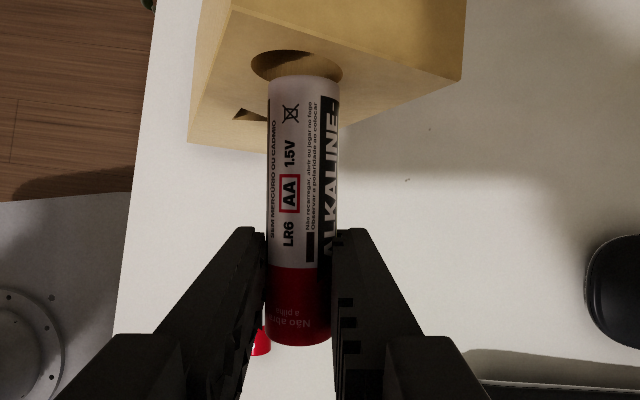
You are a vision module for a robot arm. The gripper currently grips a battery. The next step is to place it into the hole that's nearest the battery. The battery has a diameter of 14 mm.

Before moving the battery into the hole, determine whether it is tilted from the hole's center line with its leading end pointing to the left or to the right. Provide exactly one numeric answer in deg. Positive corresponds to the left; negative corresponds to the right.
4
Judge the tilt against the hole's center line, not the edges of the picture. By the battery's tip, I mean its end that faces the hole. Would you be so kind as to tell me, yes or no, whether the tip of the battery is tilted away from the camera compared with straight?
No
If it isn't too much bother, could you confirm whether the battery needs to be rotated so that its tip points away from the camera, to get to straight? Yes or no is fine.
Yes
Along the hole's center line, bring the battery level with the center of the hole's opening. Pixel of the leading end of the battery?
x=305, y=72
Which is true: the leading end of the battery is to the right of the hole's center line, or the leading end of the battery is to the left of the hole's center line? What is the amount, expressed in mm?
Right, 1.5 mm
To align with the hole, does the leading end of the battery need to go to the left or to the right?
Left
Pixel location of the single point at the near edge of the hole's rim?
x=298, y=50
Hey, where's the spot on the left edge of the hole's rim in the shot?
x=250, y=66
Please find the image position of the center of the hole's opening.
x=297, y=72
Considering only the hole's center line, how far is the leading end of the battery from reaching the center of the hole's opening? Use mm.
2.4 mm
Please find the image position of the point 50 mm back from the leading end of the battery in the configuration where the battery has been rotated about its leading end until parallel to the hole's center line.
x=282, y=342
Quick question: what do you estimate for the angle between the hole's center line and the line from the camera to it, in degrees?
68°
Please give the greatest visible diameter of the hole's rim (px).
93 px
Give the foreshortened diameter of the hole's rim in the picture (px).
38 px
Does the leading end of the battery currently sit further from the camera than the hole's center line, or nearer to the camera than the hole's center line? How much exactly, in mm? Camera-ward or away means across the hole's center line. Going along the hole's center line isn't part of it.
Nearer, 0.2 mm
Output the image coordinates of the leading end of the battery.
x=304, y=84
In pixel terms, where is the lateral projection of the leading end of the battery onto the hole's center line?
x=296, y=84
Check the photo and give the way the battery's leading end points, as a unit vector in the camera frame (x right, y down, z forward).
[0.02, -1.00, -0.03]
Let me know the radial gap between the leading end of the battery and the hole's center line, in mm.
1.5 mm
